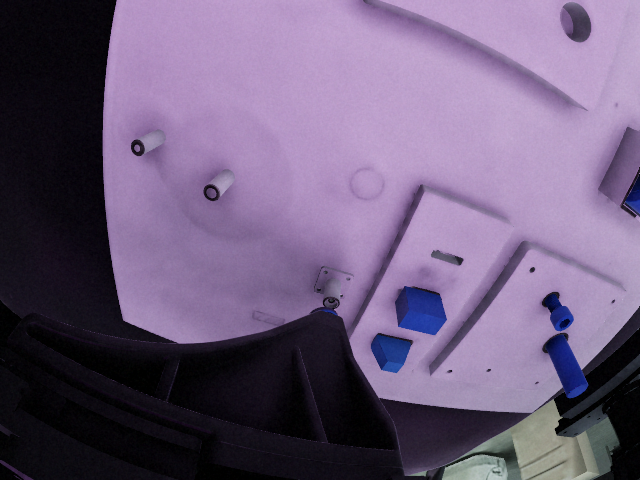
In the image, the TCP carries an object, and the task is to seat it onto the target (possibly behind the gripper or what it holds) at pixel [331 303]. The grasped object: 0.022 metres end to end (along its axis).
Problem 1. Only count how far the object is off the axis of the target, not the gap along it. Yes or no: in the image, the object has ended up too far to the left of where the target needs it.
Yes
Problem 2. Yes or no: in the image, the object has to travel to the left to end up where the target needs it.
No
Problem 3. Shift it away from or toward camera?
Toward
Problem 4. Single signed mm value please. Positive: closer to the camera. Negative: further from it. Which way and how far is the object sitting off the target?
-3
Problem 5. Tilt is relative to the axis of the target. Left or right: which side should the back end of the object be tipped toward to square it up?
Left
